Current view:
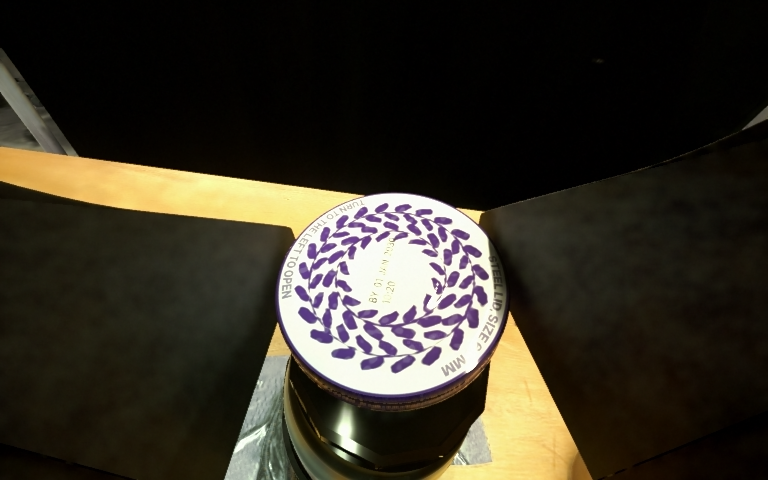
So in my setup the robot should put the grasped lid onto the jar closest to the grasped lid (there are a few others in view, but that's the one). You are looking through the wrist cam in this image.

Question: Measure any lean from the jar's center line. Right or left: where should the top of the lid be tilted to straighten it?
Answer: right

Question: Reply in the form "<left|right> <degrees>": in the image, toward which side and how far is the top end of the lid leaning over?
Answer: left 9

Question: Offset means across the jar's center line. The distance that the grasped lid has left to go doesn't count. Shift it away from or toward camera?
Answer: Toward

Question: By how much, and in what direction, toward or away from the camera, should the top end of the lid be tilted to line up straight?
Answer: 8° away from the camera

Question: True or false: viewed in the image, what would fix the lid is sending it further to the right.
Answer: True
